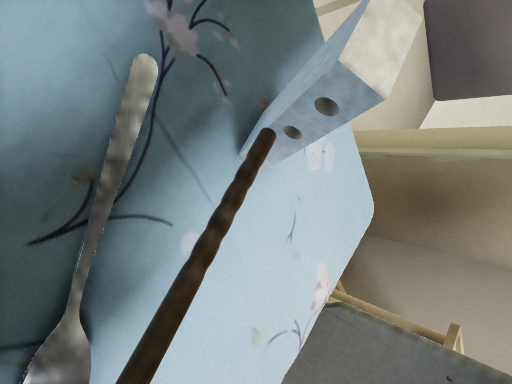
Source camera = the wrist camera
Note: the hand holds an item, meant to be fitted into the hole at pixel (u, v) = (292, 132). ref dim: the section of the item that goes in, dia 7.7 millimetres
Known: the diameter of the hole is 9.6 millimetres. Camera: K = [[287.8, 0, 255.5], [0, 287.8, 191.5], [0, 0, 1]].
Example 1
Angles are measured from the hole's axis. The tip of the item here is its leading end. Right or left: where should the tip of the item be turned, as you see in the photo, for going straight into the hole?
right

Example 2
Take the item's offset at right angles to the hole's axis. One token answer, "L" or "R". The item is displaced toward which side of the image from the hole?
L

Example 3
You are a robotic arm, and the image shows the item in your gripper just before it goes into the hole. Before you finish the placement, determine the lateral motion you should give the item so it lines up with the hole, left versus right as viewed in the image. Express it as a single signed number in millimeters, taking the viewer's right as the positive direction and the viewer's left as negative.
+9 mm

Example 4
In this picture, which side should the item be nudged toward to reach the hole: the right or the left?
It should be nudged toward the right.

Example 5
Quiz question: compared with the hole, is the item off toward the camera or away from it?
Toward it

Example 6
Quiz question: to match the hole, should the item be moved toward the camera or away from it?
Away from it

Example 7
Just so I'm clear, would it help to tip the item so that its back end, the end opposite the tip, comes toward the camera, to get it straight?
No

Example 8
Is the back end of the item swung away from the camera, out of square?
No
